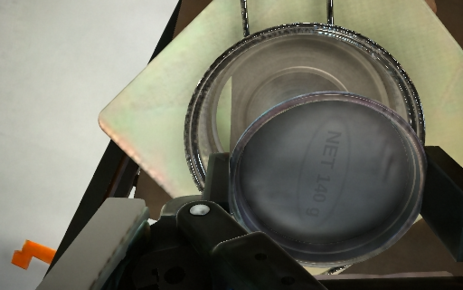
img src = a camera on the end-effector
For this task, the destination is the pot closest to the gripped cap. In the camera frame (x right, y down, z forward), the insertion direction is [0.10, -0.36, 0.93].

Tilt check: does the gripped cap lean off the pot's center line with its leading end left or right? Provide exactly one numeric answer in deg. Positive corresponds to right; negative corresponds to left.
-1
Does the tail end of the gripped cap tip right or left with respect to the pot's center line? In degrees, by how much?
1 degree right
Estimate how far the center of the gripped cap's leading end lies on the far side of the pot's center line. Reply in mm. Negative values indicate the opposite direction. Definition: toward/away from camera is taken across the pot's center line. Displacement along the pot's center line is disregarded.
-0.5
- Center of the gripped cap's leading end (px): (322, 175)
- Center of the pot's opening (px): (301, 144)
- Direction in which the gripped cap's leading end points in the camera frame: [0.07, -0.42, 0.91]
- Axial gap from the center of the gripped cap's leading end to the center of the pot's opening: 33.9 mm
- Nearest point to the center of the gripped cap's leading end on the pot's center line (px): (304, 179)
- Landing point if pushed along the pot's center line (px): (316, 141)
